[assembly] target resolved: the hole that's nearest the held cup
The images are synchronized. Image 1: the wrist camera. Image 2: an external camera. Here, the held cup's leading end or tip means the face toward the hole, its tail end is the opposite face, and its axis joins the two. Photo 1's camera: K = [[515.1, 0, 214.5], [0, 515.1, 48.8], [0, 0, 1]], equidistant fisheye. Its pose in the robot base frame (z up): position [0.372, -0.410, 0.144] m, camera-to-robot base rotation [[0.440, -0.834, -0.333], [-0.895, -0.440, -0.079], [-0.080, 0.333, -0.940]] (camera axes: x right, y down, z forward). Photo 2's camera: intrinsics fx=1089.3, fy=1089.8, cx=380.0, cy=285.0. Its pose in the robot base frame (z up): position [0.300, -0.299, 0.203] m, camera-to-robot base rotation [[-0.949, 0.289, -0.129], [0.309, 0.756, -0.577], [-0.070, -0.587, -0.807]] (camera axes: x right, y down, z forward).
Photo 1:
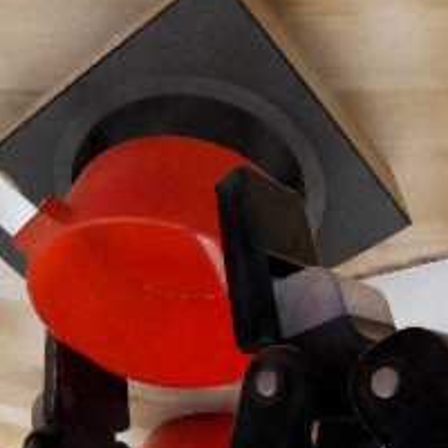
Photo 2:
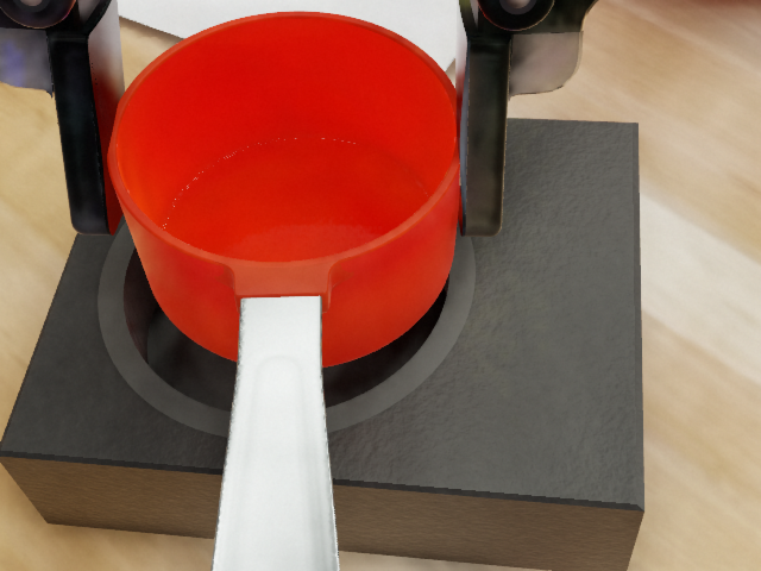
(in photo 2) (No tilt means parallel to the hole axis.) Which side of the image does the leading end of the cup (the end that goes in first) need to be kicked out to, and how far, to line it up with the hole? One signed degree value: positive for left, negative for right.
-3°

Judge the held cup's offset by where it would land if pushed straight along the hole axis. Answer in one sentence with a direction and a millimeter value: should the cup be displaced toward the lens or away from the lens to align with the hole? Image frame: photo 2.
It should be displaced 1 mm toward the lens.

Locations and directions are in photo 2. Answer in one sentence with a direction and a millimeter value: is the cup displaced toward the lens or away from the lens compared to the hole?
It is displaced 1 mm away from the lens.

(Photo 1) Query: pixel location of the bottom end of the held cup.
[180, 225]

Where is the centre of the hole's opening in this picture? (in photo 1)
[185, 202]

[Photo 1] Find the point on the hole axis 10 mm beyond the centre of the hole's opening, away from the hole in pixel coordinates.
[180, 224]

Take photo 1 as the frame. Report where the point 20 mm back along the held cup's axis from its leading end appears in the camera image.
[167, 279]

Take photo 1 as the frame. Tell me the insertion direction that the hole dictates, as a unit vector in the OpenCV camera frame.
[0.08, -0.33, 0.94]

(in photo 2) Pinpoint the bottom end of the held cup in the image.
[301, 245]

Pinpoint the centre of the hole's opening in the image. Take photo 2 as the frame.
[285, 272]

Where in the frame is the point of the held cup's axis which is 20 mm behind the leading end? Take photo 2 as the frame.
[292, 177]

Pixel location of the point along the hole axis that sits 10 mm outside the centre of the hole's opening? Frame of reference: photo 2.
[278, 241]

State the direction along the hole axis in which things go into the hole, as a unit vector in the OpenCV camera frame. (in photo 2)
[0.07, 0.59, 0.81]

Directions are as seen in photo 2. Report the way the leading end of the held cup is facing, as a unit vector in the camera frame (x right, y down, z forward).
[0.02, 0.60, 0.80]

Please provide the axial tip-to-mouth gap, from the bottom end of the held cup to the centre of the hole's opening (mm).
5

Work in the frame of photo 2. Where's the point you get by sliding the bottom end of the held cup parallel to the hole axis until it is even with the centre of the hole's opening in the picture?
[304, 262]

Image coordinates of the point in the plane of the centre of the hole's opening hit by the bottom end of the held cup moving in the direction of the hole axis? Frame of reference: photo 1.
[183, 214]
